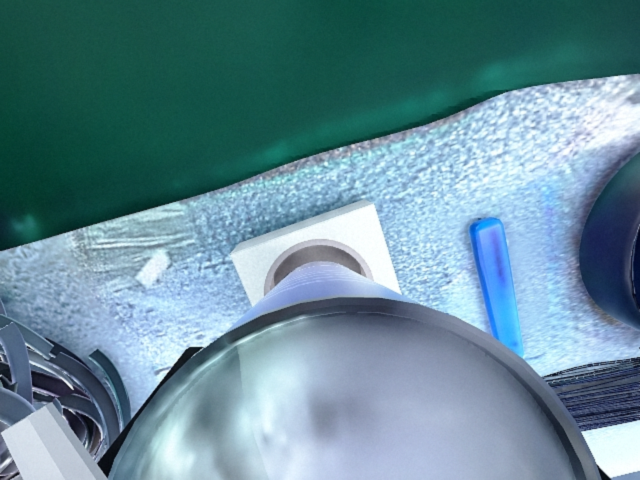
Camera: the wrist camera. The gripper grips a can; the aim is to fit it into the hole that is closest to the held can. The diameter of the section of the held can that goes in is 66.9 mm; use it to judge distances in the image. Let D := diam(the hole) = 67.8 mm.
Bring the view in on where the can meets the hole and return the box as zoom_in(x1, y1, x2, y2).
zoom_in(140, 120, 500, 480)
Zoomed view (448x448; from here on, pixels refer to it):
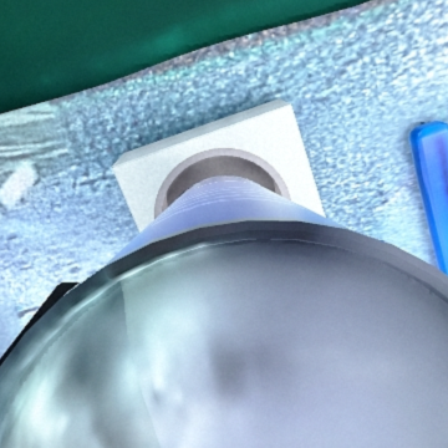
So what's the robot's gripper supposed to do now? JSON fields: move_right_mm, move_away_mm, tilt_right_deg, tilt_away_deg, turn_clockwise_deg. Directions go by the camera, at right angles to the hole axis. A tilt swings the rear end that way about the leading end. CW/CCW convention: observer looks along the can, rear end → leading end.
{"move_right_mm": 0.3, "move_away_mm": -8.3, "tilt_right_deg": 0, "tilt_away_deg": 15, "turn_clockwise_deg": 0}
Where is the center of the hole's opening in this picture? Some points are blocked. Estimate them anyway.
[223, 215]
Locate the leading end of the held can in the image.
[226, 239]
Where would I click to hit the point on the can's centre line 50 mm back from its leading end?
[230, 264]
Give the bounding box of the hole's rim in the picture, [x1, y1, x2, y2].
[161, 155, 284, 271]
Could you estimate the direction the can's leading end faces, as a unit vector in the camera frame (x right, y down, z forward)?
[-0.02, 0.04, 1.00]
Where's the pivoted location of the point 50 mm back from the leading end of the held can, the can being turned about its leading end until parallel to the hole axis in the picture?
[233, 296]
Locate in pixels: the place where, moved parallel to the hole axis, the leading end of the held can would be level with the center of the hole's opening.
[225, 229]
